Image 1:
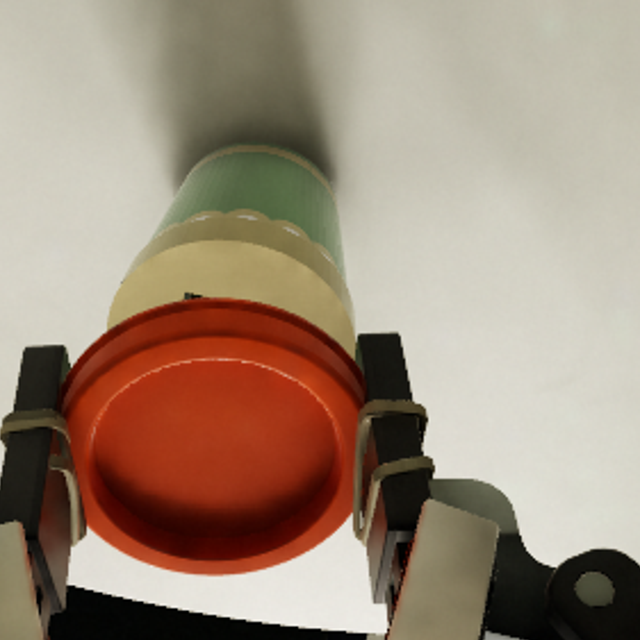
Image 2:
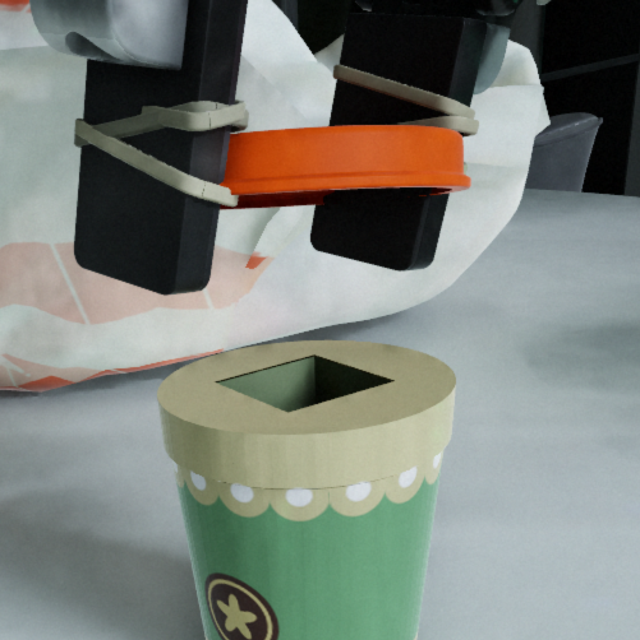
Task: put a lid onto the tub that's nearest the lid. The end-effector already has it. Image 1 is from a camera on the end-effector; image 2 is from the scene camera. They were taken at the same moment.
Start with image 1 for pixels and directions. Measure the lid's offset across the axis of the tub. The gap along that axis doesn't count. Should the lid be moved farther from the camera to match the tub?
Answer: Yes
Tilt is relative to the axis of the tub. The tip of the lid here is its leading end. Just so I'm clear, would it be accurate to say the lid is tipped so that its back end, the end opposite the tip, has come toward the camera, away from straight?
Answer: Yes
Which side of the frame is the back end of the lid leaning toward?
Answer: Right
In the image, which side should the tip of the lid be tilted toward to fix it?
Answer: Right
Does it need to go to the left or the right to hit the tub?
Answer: left
